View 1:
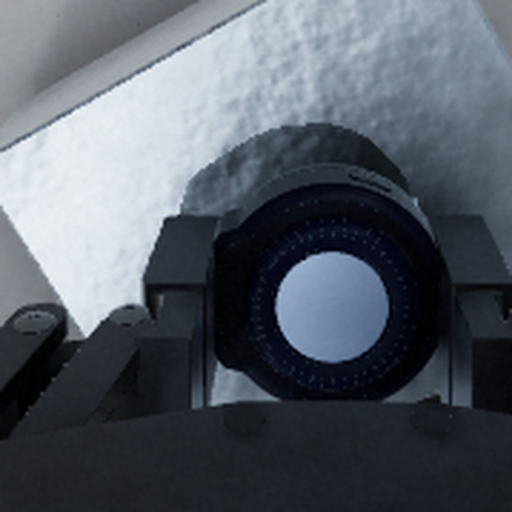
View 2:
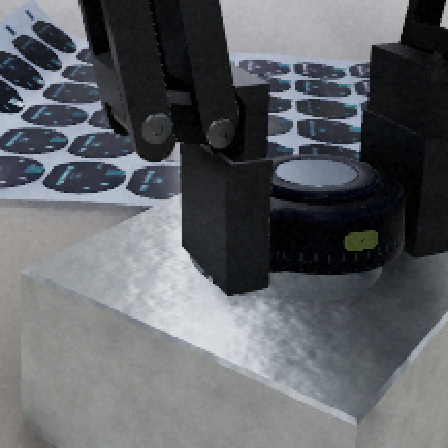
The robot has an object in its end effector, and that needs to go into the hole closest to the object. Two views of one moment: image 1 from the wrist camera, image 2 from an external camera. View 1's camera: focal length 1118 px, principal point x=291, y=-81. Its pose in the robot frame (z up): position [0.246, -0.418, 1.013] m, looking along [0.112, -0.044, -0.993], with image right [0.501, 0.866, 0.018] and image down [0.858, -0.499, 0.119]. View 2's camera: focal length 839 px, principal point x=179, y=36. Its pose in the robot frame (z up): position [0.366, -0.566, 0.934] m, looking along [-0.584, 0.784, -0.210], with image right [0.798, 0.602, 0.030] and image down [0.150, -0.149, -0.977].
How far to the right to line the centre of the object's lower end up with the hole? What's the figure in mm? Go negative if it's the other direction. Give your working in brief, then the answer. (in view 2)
Leading end at x=310, y=240, hole at x=284, y=255
Gap along the axis ≈ 3.8 mm
Pushed straight in, it lands at x=309, y=260
Its miss has a component of 24.7 px to the right
Scale that way ≈ 5.84 px/mm
Offset = 24.7 / 5.84 = 4.2 mm
Answer: -4.2
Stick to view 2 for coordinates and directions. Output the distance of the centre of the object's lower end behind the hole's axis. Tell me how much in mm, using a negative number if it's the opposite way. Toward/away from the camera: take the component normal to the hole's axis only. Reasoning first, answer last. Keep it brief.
View 2: leading end at x=310, y=240, hole at x=284, y=255
View 1: leading end at x=322, y=270, hole at x=299, y=237
Let g be the gap along the axis, d the offset away from view 2's camera, and s the offset to the right in view 2
s ≈ 4.2 mm
In view 2 it looks 2.9 mm out along the axis: 0.9 g + 0.44 d - 0.01 s = 2.9
In view 1 it looks 4.5 mm out along the axis: 0.39 g - 0.75 d + 0.54 s = 4.5
Solving: g = 3.8 mm, d = -1.0 mm
Answer: -1.0
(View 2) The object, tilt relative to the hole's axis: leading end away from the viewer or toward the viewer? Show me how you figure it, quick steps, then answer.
If it were straight, the object would be seen about 65° from end-on
It's seen about 67° from end-on
Its tail end leans 67 - 65 = 2° away from the viewer, so its leading end points toward the viewer
Answer: Toward
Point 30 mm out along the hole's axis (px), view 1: x=305, y=346
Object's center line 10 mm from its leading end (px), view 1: x=324, y=300
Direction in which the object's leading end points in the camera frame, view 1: [0.00, -0.06, 1.00]
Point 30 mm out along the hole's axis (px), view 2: x=295, y=90
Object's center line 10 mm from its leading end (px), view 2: x=311, y=184
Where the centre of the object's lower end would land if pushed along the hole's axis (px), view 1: x=321, y=258
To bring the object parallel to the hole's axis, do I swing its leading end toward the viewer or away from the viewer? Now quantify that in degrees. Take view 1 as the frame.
3° toward
